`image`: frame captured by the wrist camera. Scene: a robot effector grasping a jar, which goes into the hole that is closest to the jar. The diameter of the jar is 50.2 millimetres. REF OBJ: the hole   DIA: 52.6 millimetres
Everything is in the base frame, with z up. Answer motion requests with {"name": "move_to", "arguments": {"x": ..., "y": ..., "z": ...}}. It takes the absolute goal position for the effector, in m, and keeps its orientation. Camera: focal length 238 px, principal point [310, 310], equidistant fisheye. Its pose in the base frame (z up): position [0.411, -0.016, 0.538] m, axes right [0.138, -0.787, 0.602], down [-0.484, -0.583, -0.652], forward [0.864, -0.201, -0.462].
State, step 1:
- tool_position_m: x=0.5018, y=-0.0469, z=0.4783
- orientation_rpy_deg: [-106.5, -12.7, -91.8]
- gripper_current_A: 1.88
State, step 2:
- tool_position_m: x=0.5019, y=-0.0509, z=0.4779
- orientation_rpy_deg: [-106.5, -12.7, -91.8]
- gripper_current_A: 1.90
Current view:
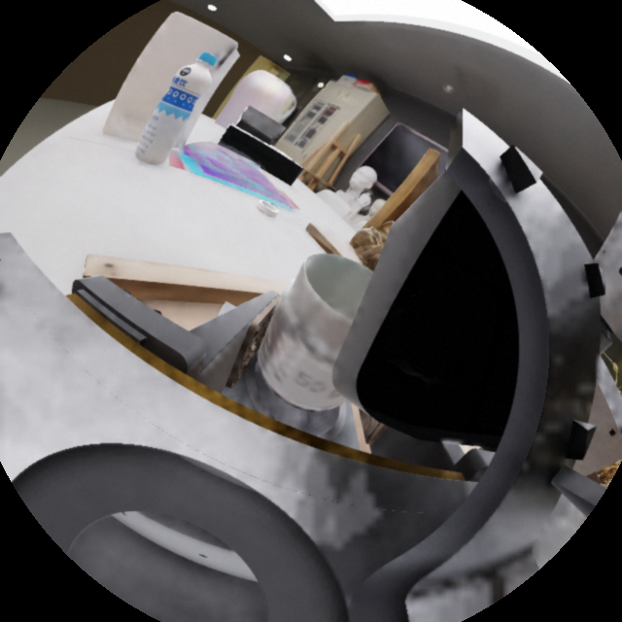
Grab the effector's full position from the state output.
x=0.5019, y=-0.0509, z=0.4779

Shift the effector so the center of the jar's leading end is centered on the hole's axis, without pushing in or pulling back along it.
{"name": "move_to", "arguments": {"x": 0.4976, "y": -0.0554, "z": 0.4779}}
